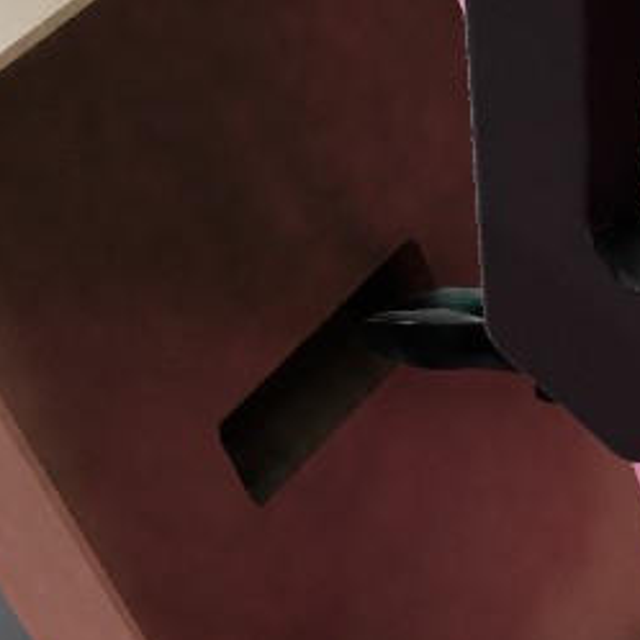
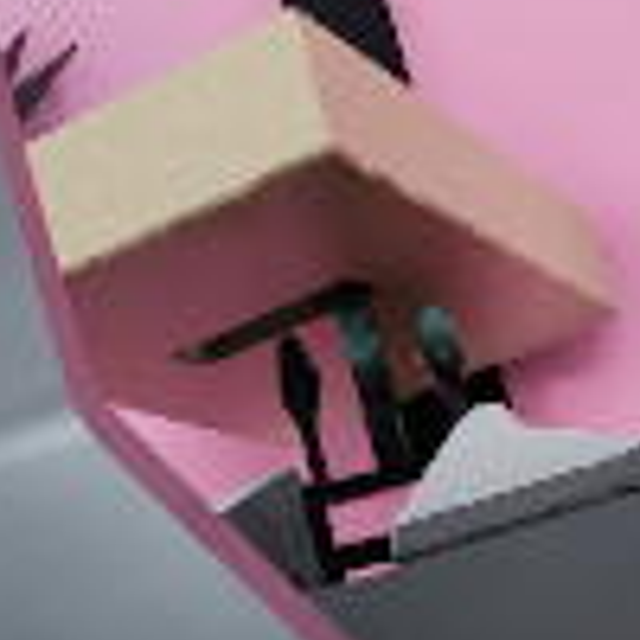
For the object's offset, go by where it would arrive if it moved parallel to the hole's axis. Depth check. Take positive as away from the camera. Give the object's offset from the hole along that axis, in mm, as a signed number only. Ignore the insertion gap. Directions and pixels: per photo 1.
+8.6
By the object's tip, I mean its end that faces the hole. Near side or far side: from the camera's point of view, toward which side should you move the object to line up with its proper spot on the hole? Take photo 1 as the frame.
Near side
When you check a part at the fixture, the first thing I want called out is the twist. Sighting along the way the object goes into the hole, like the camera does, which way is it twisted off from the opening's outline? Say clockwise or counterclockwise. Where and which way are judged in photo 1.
clockwise
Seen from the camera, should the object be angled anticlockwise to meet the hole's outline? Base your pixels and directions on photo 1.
Yes
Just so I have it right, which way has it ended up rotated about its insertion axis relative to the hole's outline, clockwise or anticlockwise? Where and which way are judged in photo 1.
Clockwise
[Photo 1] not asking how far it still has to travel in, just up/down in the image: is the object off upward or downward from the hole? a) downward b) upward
b
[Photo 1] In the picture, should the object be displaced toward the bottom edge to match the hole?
Yes
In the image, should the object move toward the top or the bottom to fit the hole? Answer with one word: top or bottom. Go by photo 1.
bottom
